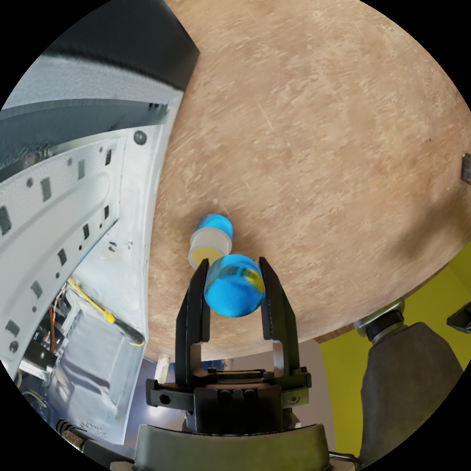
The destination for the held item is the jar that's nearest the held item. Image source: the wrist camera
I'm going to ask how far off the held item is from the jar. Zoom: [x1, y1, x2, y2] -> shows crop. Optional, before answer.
[150, 200, 330, 380]
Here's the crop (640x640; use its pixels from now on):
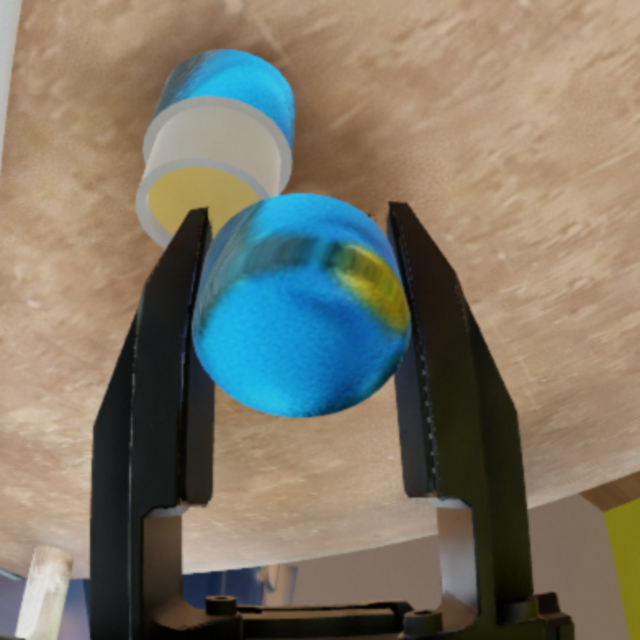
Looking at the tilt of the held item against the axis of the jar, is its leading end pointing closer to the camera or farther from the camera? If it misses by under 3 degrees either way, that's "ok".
farther
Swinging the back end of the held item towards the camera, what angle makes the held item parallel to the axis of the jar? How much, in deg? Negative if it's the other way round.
-15
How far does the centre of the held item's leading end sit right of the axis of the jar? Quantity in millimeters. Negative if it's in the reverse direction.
18.6
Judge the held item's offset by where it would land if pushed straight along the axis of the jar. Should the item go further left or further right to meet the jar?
left
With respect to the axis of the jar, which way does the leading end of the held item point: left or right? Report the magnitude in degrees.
left, 1 degree
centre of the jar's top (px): [204, 214]
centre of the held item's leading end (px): [300, 277]
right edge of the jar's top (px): [275, 224]
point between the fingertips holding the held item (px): [298, 209]
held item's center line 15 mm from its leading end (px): [301, 330]
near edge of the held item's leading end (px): [314, 191]
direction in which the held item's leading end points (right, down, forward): [-0.02, -0.33, 0.94]
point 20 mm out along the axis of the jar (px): [187, 294]
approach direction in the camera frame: [0.03, -0.56, 0.82]
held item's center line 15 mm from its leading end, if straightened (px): [296, 347]
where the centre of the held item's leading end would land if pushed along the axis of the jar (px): [302, 221]
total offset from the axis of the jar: 18.6 mm
